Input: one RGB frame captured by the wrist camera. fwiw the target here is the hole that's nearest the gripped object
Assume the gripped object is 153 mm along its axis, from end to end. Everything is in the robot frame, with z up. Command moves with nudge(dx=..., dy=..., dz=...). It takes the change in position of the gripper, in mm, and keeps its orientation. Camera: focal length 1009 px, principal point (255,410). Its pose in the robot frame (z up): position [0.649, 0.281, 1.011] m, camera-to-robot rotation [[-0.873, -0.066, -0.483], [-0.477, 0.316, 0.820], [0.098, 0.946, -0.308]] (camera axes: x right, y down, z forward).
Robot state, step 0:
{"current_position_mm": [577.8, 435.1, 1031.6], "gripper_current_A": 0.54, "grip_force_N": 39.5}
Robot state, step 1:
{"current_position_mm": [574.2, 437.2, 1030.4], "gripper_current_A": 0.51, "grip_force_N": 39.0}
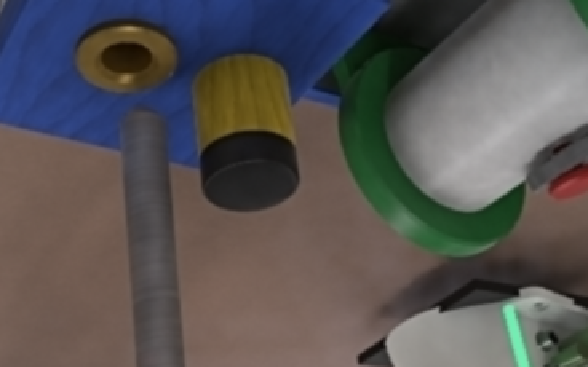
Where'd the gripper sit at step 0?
[577.8, 435.1, 1031.6]

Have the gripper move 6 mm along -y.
nudge(dx=0.0, dy=-6.0, dz=0.0)
